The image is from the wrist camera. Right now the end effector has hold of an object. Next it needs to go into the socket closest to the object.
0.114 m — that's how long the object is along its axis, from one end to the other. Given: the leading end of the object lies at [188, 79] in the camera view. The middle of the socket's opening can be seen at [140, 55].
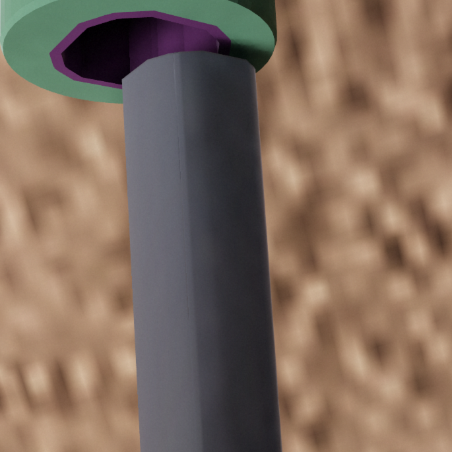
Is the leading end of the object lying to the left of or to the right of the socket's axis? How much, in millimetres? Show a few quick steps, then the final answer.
Leading end at [188, 79], socket at [140, 55]
Gap along the axis ≈ 1.4 mm
Pushed straight in, it lands at [187, 65]
Its miss has a component of 46.5 px to the right
Scale that way ≈ 10.94 px/mm
Offset = 46.5 / 10.94 = 4.3 mm
So: Right, 4.3 mm
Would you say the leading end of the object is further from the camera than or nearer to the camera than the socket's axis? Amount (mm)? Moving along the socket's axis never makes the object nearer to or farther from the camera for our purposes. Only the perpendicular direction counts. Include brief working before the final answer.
Leading end at [188, 79], socket at [140, 55]
Gap along the axis ≈ 1.4 mm
Pushed straight in, it lands at [187, 65]
Its miss has a component of 11.8 px further from the camera
Scale that way ≈ 4.55 px/mm
Offset = 11.8 / 4.55 = 2.6 mm
So: Further, 2.6 mm
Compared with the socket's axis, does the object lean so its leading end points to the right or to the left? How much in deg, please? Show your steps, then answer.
Leading end at [188, 79]
30 mm back along its center line: [207, 405]
If it were straight, that would be at [204, 405]
The difference has a component of 3.6 px to the right
At about 11.34 px/mm, that's 3.6 / 11.34 = 0.3 mm
Its tail end leans asin(0.3 / 30) = 1° that way, so its leading end points to the left
So: Left, 1°
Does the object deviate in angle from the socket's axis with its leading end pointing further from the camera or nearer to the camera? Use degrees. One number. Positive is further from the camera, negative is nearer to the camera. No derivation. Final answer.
-1
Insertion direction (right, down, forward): [-0.05, -0.99, 0.13]
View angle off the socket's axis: 66°
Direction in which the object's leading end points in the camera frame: [-0.06, -0.99, 0.12]
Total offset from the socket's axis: 5.0 mm
